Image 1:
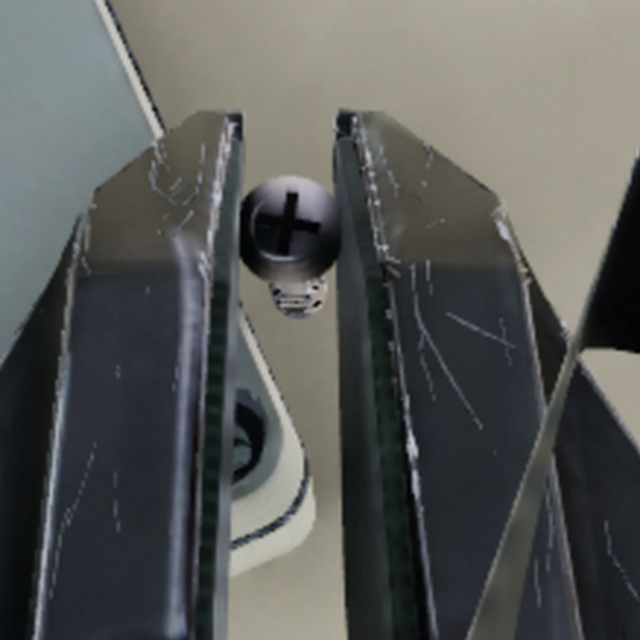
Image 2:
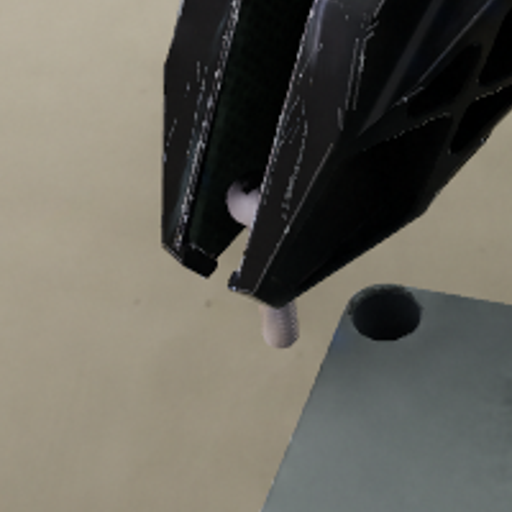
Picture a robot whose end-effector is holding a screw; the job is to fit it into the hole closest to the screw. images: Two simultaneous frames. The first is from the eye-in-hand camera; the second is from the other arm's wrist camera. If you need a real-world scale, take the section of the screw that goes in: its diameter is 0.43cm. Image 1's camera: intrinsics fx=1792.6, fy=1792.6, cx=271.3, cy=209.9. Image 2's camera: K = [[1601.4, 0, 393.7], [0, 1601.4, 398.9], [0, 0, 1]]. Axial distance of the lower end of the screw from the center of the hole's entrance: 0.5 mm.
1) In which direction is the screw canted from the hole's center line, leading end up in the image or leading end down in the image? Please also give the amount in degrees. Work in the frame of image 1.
Up, 0.7°

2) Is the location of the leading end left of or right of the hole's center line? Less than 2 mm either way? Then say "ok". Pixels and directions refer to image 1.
Right

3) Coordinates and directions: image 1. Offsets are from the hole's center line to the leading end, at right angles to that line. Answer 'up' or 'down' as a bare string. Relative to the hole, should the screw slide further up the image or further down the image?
down

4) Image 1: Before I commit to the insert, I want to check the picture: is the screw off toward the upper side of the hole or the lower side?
It's off toward the upper side in the picture.
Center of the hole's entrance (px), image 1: (211, 434)
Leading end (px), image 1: (299, 294)
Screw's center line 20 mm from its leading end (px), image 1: (290, 237)
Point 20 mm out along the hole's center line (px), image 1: (184, 395)
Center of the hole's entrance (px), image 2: (386, 313)
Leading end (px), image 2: (281, 338)
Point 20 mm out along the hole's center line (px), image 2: (377, 187)
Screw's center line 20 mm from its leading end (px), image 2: (263, 210)
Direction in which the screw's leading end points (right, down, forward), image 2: [0.04, 0.65, 0.76]
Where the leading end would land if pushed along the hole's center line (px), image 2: (282, 341)
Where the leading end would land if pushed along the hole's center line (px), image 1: (299, 295)
